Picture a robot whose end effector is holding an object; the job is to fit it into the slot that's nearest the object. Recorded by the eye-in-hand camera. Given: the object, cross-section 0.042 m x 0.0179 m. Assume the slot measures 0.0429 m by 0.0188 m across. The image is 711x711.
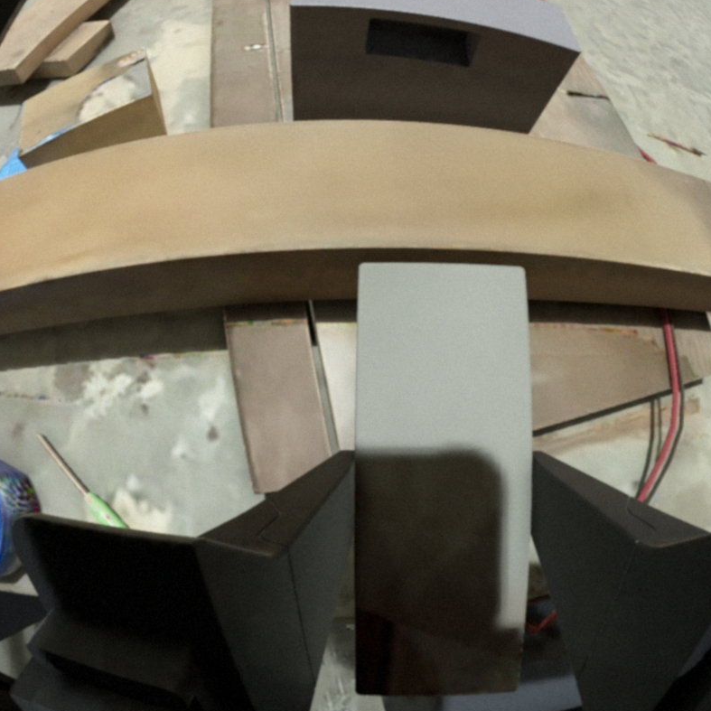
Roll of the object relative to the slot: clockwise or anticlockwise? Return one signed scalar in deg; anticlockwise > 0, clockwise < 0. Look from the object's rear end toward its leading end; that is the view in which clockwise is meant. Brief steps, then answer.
Across its leading end, its midline runs from [361, 275] to [516, 278]
Matched to the slot, that would run from [361, 270] to [512, 283]
So it's rolled about 10° anticlockwise
Answer: +10

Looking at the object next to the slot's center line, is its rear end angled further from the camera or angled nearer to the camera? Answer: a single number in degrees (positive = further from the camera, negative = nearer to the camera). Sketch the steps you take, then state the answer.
If it were straight, the object would be seen about 65° from end-on
It's seen about 68° from end-on
Its rear end leans 68 - 65 = 3° further from the camera, so its leading end points nearer to the camera
Answer: +3

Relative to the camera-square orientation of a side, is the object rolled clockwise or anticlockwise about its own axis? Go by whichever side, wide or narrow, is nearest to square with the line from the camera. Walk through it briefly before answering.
Across its leading end, its midline runs from [361, 275] to [516, 278]
Square to the camera, that would run from [362, 277] to [518, 275]
So it's rolled about 5° clockwise
Answer: clockwise

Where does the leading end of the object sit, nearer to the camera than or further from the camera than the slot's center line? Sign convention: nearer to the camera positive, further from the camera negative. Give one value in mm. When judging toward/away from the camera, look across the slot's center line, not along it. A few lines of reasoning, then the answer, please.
Leading end at [440, 275], slot at [422, 42]
Gap along the axis ≈ 105.8 mm
Pushed straight in, it lands at [423, 41]
Its miss has a component of 1.0 px nearer to the camera
Scale that way ≈ 1.91 px/mm
Offset = 1.0 / 1.91 = 0.5 mm
Answer: +0.5

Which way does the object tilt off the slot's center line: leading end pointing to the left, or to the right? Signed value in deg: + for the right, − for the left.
+1
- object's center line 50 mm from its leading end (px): [441, 465]
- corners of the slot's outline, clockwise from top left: [369, 17], [482, 34], [469, 67], [364, 53]
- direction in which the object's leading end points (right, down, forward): [0.01, -1.00, 0.09]
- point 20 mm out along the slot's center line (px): [425, 71]
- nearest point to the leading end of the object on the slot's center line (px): [438, 276]
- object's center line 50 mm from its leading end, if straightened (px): [445, 466]
